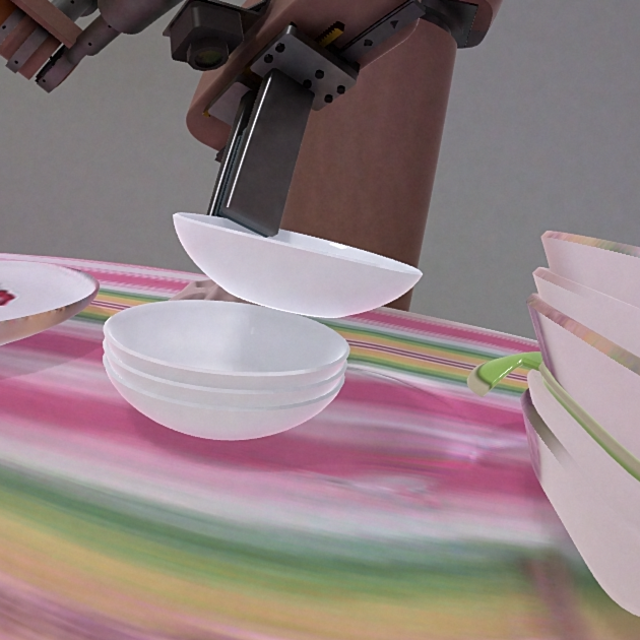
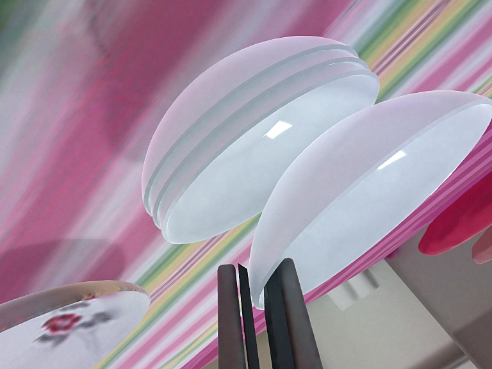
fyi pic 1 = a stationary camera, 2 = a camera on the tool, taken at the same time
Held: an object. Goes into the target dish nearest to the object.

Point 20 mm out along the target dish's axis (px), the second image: x=315, y=218
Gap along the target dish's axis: 11.6 mm
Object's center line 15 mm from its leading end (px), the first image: x=295, y=252
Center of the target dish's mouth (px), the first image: x=227, y=329
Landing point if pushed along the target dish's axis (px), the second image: x=302, y=130

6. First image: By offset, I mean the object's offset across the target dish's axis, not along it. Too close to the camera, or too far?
Too far.

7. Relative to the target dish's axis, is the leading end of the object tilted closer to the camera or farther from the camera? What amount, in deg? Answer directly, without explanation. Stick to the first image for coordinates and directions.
Closer, 2°

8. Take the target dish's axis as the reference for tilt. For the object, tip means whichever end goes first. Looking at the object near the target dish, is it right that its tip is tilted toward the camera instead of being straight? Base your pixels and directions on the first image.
Yes
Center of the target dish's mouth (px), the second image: x=275, y=166

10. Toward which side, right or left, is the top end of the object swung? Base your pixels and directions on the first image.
right

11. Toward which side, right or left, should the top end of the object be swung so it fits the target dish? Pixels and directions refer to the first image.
left
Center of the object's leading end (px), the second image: x=327, y=162
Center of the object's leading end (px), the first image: x=284, y=298
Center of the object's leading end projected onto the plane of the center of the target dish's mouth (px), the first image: x=279, y=333
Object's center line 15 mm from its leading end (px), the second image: x=364, y=202
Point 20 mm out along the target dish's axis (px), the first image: x=234, y=266
